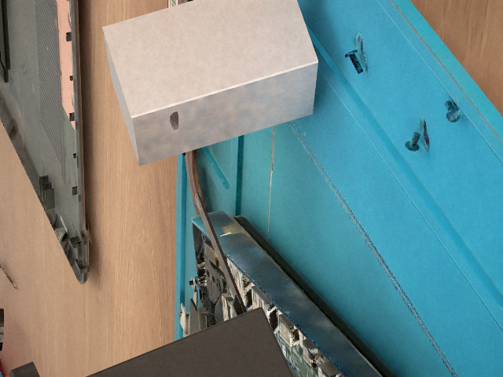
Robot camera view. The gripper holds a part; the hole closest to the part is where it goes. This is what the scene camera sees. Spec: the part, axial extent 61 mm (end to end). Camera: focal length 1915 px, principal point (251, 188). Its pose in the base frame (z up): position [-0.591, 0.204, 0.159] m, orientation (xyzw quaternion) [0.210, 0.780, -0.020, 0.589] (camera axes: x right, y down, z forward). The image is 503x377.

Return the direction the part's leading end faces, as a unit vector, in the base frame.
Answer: [-0.06, -1.00, 0.08]
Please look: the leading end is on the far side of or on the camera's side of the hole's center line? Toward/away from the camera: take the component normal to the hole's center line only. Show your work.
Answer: Leading end at (196, 197), hole at (174, 121)
Gap along the axis ≈ 25.1 mm
Pushed straight in, it lands at (171, 120)
Its miss has a component of 1.9 px towards the camera
Scale that way ≈ 1.08 px/mm
Offset = 1.9 / 1.08 = 1.8 mm
Answer: Camera's side
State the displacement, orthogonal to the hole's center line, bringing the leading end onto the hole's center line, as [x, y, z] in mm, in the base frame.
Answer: [1.5, 0.0, -1.2]
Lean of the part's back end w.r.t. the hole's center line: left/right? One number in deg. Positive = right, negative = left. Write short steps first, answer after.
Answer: Leading end at (196, 197)
30 mm back along its center line: (233, 290)
If it were straight, that would be at (227, 291)
The difference has a component of 6.0 px right
At about 3.45 px/mm, that's 6.0 / 3.45 = 1.7 mm
Its back end leans asin(1.7 / 30) = 3° that way, so its leading end points left
Answer: 3
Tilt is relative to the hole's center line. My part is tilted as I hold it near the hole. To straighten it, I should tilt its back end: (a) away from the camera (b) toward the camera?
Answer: b
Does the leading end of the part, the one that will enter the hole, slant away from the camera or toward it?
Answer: toward
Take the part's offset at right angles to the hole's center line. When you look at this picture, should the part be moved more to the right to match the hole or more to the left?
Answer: right
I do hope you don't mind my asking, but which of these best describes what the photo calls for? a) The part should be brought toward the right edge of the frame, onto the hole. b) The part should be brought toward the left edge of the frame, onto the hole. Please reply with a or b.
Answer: a
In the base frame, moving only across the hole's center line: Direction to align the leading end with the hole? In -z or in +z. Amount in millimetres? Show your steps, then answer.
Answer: Move right ≈ 0.7 mm, along [-0.29, 0.00, -0.96]
Move away from the camera ≈ 1.8 mm, along [0.96, 0.00, -0.29]
z: 0.7 × -0.96 + 1.8 × -0.29 = -1.2 mm
Answer: 1.2 mm -z
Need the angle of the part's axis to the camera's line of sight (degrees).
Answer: 78
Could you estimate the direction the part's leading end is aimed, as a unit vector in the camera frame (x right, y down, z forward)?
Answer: [-0.36, -0.91, 0.20]
